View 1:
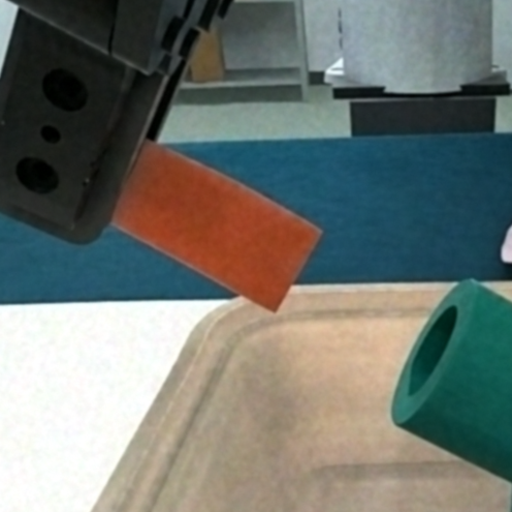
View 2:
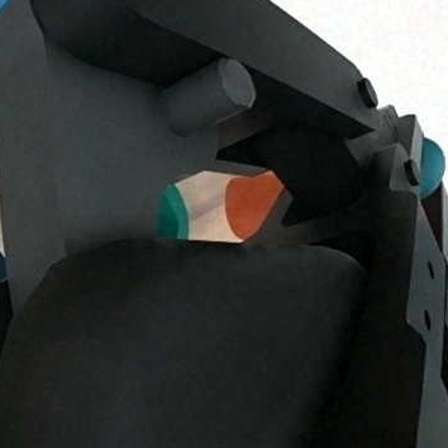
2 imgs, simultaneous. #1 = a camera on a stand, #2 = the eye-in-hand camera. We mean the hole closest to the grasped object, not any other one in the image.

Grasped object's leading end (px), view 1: (300, 273)
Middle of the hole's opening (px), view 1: (430, 350)
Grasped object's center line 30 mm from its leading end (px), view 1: (161, 199)
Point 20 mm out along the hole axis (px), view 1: (346, 305)
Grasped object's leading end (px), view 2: (239, 208)
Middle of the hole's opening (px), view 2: (159, 219)
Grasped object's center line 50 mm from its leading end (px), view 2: (405, 179)
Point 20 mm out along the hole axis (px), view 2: (208, 209)
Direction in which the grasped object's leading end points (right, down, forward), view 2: [-0.89, 0.17, 0.43]
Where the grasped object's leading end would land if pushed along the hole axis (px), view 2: (160, 224)
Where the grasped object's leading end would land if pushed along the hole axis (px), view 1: (432, 343)
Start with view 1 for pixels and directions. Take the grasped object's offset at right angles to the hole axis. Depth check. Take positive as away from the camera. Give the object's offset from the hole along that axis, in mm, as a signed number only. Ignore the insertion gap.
+1.0
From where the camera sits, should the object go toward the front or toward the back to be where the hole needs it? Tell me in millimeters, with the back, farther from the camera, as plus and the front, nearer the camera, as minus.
-1.0 mm
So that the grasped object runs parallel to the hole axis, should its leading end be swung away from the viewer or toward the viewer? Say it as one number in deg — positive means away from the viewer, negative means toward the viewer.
2.9
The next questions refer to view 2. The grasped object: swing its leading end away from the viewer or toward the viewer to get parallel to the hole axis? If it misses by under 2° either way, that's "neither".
Away
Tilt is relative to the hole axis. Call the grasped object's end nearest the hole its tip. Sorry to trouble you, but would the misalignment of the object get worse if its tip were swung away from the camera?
No
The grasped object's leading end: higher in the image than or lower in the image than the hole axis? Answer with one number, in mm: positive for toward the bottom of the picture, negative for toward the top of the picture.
1.7
